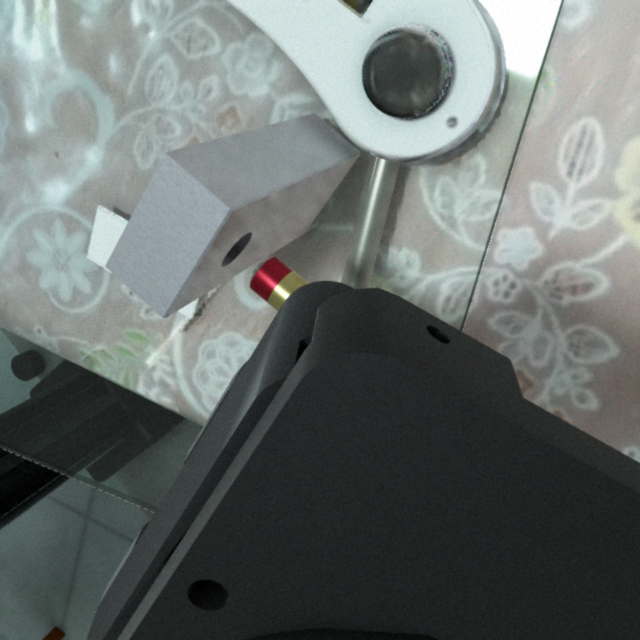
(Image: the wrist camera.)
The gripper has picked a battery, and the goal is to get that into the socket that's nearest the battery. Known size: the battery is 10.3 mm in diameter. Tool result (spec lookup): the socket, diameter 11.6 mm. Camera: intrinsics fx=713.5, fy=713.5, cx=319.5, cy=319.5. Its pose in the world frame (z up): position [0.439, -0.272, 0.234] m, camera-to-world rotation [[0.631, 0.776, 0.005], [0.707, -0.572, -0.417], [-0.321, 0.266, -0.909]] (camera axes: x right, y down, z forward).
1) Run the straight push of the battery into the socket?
No. Tilt the battery's tail end 4° away from the camera, pivoting on its leading end. Move the battery 0.52 cm away from the camera. Then push it straight in.
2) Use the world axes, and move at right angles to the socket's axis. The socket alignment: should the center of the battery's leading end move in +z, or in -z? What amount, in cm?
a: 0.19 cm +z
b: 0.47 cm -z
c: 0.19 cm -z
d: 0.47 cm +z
b
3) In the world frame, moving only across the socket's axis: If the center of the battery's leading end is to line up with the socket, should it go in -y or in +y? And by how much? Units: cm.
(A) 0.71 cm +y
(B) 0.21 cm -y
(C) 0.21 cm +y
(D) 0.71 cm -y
B
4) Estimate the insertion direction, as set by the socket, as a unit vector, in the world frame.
[-0.98, -0.19, 0.00]
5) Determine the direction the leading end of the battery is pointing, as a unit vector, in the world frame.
[-0.97, -0.24, -0.05]
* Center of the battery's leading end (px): (257,267)
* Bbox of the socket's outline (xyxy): [221, 232, 251, 266]
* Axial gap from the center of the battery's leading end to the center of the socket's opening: 0.82 cm
